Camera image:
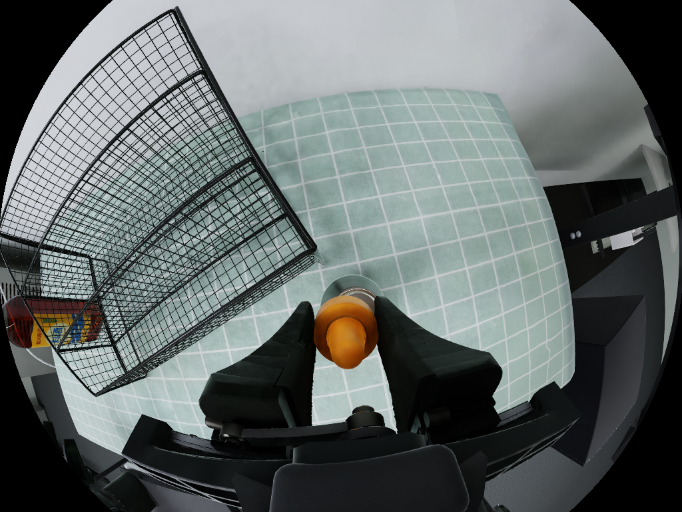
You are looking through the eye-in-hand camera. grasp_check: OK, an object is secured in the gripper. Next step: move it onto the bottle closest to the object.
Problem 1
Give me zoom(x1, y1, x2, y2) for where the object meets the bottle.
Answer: zoom(280, 250, 410, 380)
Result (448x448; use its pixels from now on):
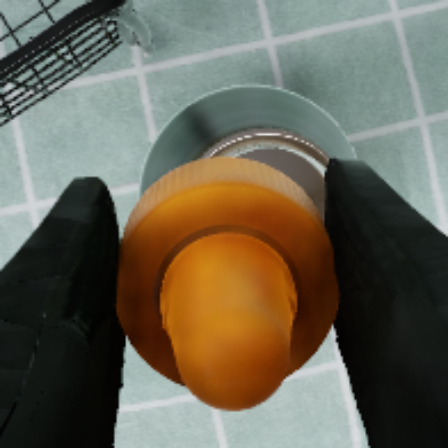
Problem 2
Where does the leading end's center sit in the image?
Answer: (224, 258)
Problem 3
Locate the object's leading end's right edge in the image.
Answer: (327, 256)
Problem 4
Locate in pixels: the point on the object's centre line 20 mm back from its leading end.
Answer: (228, 299)
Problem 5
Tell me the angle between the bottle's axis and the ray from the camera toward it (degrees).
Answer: 6
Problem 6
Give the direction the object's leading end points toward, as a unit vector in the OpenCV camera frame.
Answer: [-0.01, 0.02, 1.00]
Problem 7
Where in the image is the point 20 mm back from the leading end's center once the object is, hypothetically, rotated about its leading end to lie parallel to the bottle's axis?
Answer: (227, 279)
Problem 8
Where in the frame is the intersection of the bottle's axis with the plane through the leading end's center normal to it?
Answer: (277, 230)
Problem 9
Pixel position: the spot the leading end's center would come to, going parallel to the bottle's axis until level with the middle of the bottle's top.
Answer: (222, 239)
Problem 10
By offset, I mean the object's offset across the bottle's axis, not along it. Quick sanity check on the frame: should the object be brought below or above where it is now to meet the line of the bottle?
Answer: Above
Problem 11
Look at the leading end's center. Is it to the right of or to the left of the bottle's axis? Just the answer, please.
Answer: Left
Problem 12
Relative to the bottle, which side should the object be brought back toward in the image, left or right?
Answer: Right
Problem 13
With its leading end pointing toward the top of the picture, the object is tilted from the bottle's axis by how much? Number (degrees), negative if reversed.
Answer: 8
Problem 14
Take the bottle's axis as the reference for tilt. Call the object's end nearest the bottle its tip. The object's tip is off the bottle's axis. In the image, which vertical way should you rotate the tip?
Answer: Down
